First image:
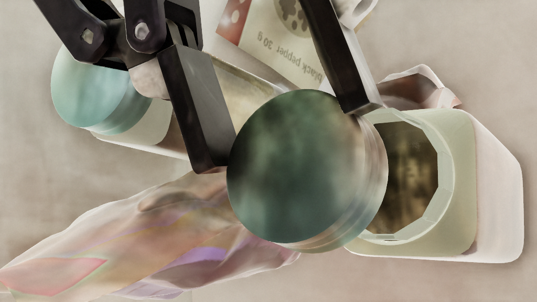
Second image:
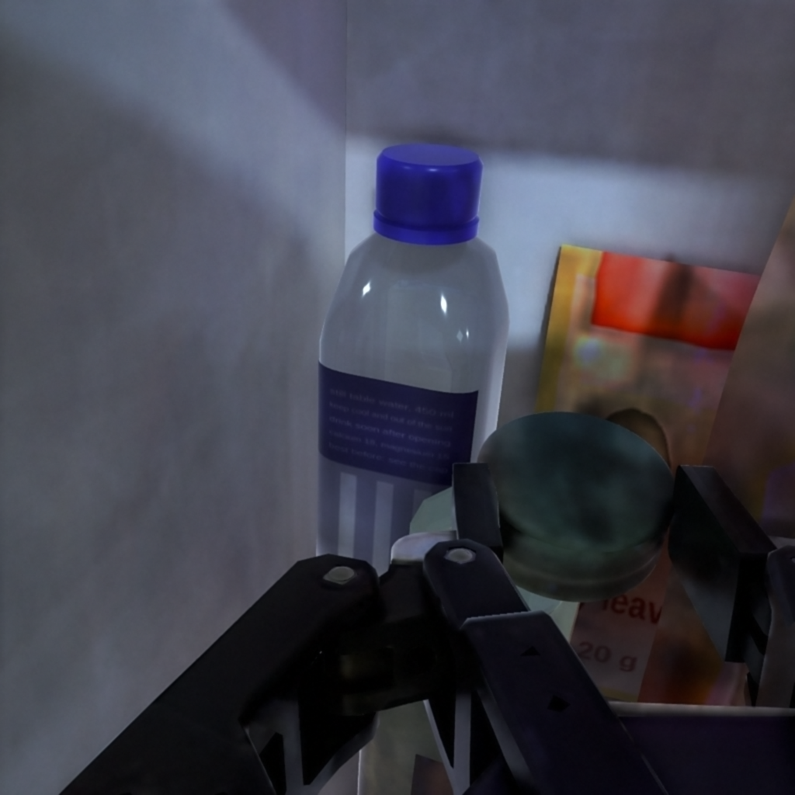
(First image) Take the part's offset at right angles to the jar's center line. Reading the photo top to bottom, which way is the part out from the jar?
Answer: Toward the bottom

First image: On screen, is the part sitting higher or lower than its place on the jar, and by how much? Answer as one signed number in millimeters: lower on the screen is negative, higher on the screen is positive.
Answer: -6.7 mm

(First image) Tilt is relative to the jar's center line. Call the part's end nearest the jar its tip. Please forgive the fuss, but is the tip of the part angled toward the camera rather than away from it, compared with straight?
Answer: Yes

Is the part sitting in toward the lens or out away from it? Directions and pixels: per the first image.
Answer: out

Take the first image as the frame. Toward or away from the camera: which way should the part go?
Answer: Toward the camera

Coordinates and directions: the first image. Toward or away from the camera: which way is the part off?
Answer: Away from the camera

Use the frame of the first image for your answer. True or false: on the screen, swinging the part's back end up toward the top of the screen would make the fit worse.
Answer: True

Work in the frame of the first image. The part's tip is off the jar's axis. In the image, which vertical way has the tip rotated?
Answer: Down

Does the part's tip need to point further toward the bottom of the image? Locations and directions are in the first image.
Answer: No
